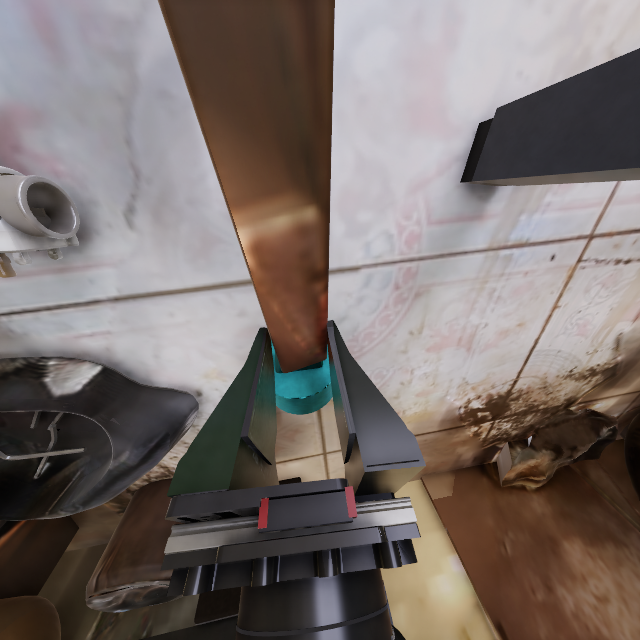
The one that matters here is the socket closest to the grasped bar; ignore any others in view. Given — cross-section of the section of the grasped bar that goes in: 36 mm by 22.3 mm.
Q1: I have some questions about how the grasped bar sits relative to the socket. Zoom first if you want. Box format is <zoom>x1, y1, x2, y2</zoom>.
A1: <zoom>200, 180, 480, 460</zoom>
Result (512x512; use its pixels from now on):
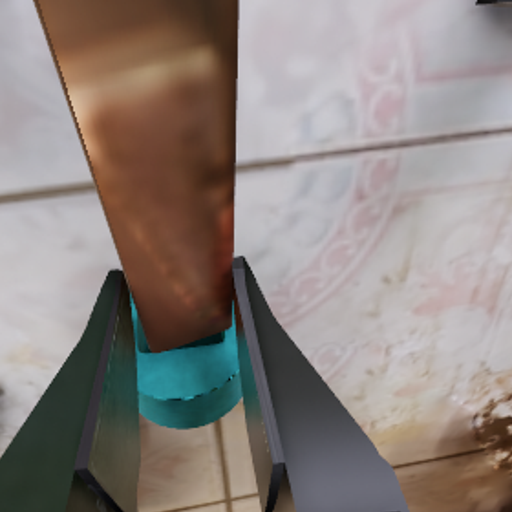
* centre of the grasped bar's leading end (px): [185, 319]
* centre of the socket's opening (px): [180, 324]
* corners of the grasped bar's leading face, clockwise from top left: [138, 311], [216, 286], [235, 327], [151, 355]
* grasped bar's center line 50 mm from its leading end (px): [174, 241]
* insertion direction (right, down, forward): [0.02, 0.65, 0.76]
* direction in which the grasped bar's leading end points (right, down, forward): [0.01, 0.63, 0.78]
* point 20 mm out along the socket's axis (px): [175, 298]
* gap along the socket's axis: 3.2 mm
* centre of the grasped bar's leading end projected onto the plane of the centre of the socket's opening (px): [186, 323]
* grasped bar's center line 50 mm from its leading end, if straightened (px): [173, 238]
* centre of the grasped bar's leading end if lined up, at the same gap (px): [179, 320]

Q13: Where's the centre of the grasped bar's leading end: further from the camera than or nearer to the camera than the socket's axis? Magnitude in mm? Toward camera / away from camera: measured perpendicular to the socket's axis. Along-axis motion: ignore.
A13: further, 0.2 mm

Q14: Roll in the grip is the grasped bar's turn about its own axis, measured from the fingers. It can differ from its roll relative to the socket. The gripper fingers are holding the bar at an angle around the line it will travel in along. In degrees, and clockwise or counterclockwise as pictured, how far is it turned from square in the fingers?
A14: 15 degrees, counterclockwise

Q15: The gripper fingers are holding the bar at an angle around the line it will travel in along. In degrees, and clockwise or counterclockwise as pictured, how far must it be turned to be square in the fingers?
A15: 15 degrees, clockwise

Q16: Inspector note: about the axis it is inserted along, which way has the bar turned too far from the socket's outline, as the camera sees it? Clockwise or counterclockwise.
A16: counterclockwise

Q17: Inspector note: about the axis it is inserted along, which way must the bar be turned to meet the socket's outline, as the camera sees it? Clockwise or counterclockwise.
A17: clockwise

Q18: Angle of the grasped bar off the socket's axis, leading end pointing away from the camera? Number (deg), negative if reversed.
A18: +1
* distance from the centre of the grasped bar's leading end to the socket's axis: 2.8 mm
